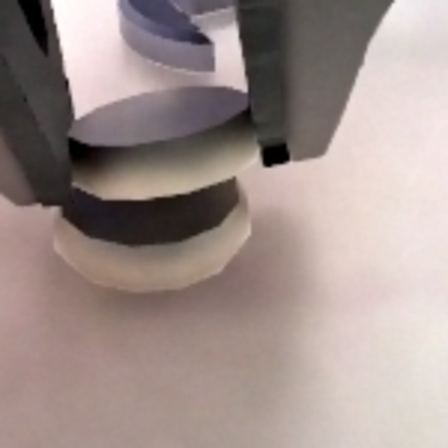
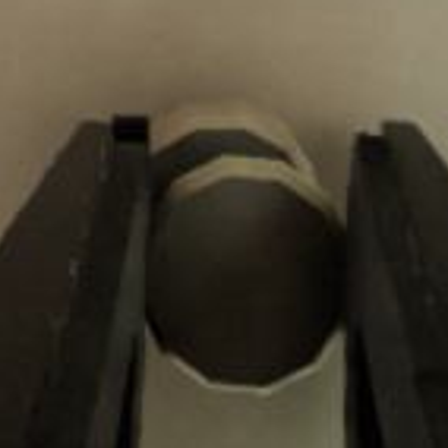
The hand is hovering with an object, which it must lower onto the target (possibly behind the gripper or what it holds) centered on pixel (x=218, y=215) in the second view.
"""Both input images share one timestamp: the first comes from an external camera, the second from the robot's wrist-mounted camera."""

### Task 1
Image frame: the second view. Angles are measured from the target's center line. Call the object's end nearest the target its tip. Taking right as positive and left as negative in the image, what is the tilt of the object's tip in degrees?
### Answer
3°
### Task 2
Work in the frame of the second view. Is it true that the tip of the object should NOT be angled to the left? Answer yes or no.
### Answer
no
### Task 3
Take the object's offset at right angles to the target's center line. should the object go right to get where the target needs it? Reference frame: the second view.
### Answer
no
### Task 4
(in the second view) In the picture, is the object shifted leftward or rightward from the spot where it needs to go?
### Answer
It's shifted rightward.
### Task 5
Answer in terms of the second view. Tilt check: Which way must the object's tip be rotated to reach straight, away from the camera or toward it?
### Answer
The tip must be rotated 16° toward the camera.
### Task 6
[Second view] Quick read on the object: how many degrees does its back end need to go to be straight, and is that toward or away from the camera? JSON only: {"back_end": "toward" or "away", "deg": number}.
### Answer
{"back_end": "away", "deg": 16}
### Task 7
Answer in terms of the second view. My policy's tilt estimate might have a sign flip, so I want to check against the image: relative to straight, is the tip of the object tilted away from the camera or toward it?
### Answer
The tip is tilted away from the camera.
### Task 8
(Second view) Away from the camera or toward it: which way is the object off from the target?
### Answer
away
